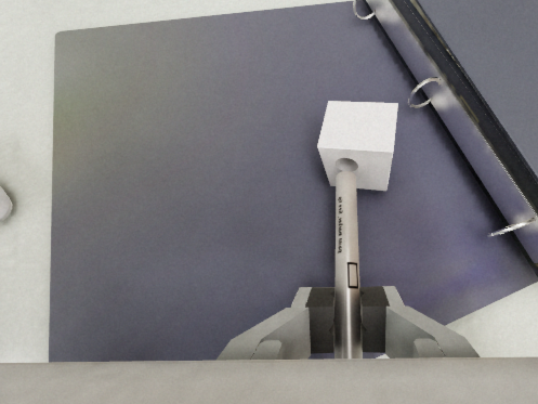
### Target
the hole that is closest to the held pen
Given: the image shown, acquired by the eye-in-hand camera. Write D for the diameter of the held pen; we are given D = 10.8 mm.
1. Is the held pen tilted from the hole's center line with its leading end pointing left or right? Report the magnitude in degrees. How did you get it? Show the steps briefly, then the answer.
Leading end at (346, 176)
50 mm back along its center line: (347, 268)
If it were straight, that would be at (329, 268)
The difference has a component of 16.9 px right
At about 2.2 px/mm, that's 16.9 / 2.2 = 7.7 mm
Its rear end leans asin(7.7 / 50) = 9° that way, so its leading end points left
Final answer: Left, 9°
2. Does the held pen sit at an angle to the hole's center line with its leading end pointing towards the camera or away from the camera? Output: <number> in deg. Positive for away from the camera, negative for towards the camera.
7
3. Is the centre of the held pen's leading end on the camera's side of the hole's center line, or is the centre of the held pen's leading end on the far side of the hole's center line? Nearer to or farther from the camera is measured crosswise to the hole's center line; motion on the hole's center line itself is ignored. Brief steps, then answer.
Leading end at (346, 176), hole at (346, 165)
Gap along the axis ≈ 5.5 mm
Pushed straight in, it lands at (347, 167)
Its miss has a component of 2.2 px away from the camera
Scale that way ≈ 1.03 px/mm
Offset = 2.2 / 1.03 = 2.1 mm
Final answer: Far side
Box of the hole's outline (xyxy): [335, 157, 358, 171]
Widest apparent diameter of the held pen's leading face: 20 px
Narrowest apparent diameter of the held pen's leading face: 12 px
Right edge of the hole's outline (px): (358, 167)
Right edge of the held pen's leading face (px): (355, 176)
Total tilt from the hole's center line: 11°
